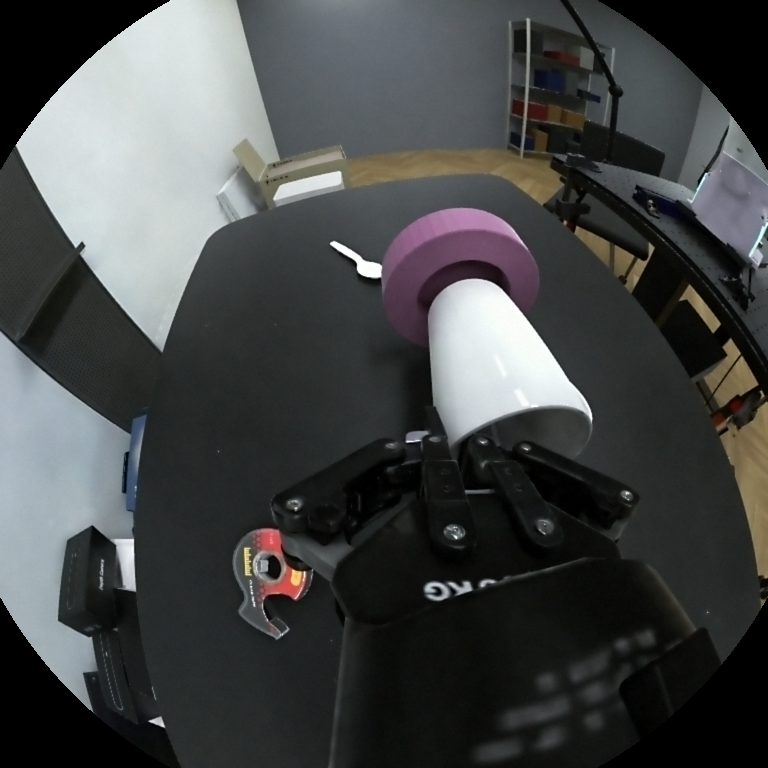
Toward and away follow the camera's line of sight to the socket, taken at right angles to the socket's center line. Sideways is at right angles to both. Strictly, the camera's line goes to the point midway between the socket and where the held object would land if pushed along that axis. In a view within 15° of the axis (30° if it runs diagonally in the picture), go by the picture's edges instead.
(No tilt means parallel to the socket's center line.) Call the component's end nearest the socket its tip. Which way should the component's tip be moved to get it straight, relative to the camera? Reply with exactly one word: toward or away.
toward

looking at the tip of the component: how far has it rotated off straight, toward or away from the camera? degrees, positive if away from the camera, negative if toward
+12°

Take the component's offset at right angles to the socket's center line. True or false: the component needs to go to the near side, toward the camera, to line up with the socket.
True

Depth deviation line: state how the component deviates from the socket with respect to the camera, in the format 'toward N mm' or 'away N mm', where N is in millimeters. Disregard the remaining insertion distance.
away 10.3 mm

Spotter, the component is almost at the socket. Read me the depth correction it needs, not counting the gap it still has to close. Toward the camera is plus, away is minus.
+10.3 mm
